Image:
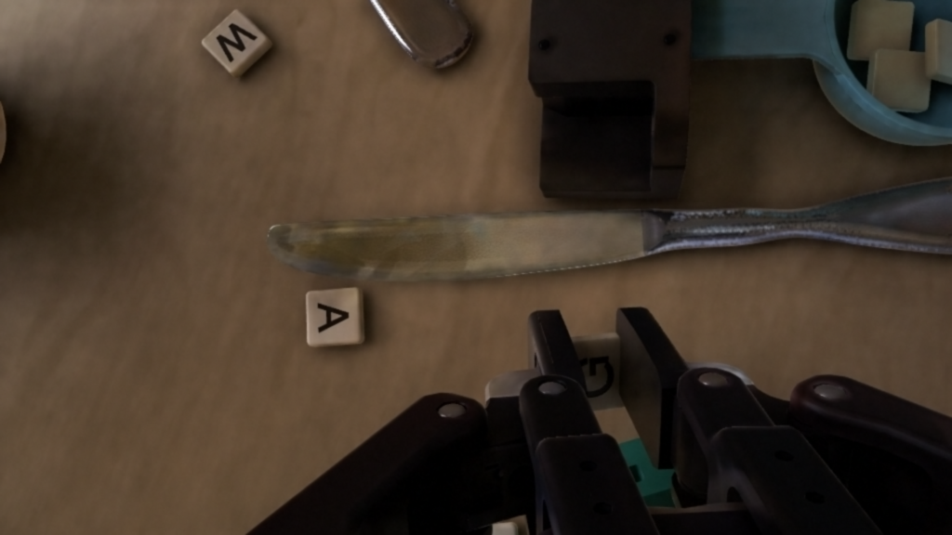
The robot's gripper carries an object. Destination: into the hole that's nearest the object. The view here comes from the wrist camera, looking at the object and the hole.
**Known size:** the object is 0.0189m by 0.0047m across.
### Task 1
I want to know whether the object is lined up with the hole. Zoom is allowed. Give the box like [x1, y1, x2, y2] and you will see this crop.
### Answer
[460, 235, 760, 535]
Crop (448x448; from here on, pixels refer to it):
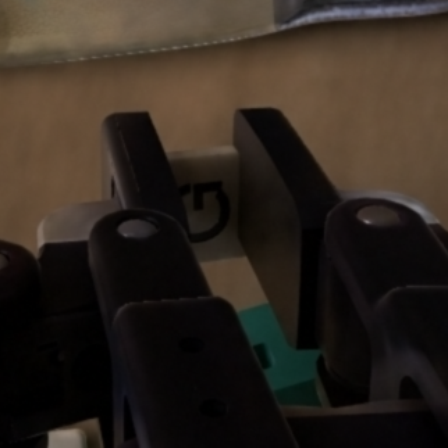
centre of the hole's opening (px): [212, 370]
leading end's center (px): [193, 259]
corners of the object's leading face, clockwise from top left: [134, 260], [242, 247], [252, 259], [141, 272]
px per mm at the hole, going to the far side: 3.6
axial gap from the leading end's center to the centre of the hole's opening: 22.3 mm
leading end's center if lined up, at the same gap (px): [181, 261]
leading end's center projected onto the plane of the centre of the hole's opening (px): [224, 369]
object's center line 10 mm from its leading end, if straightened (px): [178, 208]

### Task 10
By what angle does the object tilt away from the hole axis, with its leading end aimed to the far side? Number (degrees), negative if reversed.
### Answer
-3.9

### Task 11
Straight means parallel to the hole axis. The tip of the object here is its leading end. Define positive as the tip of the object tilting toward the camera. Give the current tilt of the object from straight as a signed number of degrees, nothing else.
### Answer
3.9

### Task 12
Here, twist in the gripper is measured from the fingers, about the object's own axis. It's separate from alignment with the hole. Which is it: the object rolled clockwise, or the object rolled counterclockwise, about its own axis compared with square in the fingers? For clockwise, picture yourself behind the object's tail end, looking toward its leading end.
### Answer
counterclockwise

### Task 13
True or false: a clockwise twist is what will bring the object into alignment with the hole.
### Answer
True

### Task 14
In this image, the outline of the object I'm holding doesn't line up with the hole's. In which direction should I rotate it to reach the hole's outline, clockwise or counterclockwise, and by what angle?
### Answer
Clockwise, 5.3°.

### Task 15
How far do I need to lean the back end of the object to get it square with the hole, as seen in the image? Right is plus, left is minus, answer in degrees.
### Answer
-13.3°

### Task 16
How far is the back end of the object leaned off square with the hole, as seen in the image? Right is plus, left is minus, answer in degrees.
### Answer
13.3°
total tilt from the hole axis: 13.9 degrees
